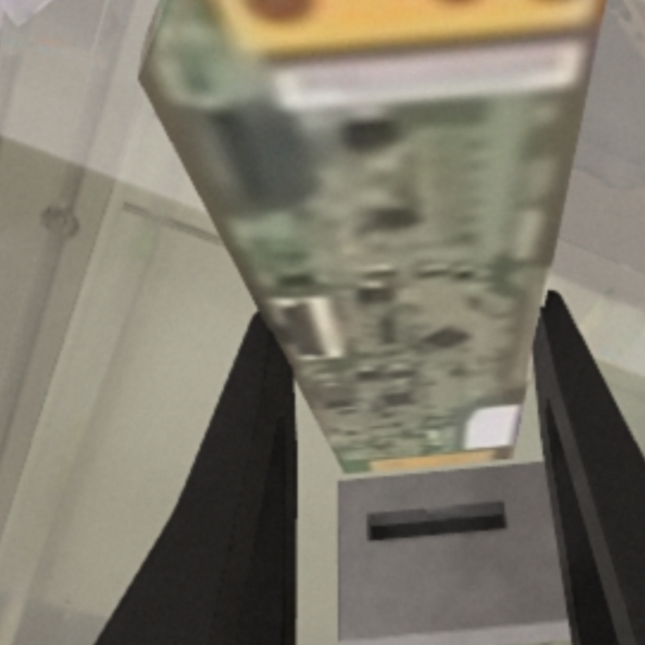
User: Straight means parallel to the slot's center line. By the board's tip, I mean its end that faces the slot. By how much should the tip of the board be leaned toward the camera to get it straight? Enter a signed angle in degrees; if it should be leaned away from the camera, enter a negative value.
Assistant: 8°
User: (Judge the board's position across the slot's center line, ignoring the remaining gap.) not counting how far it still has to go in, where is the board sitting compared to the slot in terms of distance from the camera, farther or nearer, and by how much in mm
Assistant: nearer, 10.8 mm
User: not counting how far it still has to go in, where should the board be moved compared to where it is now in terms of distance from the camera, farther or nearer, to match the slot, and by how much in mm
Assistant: farther, 10.8 mm
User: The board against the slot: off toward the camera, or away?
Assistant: toward the camera
